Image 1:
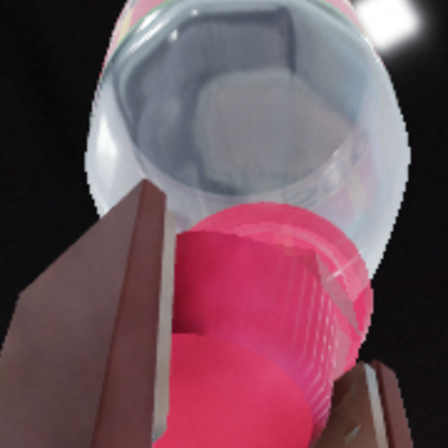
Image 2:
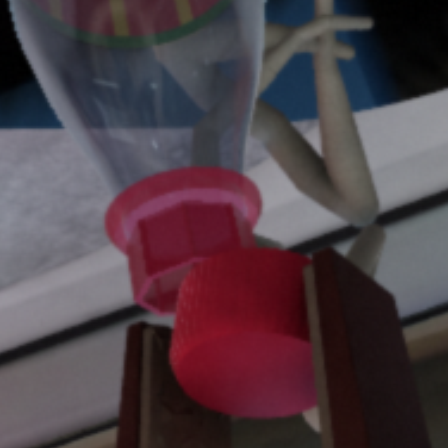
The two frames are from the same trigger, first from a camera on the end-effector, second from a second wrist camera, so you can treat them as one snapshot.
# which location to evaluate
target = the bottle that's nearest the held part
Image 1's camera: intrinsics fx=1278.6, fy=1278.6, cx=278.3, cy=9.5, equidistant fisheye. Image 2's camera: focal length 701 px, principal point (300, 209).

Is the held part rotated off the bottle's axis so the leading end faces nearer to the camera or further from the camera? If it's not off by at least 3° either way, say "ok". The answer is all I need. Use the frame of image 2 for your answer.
Further
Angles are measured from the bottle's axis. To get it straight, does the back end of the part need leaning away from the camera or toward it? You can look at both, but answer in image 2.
Away from the camera
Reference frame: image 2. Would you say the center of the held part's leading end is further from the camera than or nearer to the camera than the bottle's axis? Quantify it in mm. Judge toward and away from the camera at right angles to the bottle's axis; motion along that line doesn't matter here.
4.3 mm nearer
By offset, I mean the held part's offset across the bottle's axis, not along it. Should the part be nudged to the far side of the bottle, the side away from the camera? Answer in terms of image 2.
Yes
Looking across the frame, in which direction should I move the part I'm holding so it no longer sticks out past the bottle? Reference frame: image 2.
To the left.
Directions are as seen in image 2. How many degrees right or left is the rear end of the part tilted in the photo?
14.2° left.
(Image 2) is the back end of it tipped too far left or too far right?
left
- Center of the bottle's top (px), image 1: (269, 358)
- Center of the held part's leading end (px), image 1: (217, 322)
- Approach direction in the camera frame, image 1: [-0.06, -0.21, 0.97]
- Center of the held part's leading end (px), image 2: (262, 301)
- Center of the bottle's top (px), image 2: (200, 288)
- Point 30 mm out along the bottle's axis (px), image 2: (231, 443)
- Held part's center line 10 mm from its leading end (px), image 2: (259, 348)
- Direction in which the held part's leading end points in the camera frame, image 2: [0.00, -0.71, 0.70]
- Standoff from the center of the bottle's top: 7.6 mm
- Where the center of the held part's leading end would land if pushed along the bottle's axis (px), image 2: (253, 265)
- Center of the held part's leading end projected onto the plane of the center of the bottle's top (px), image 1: (217, 296)
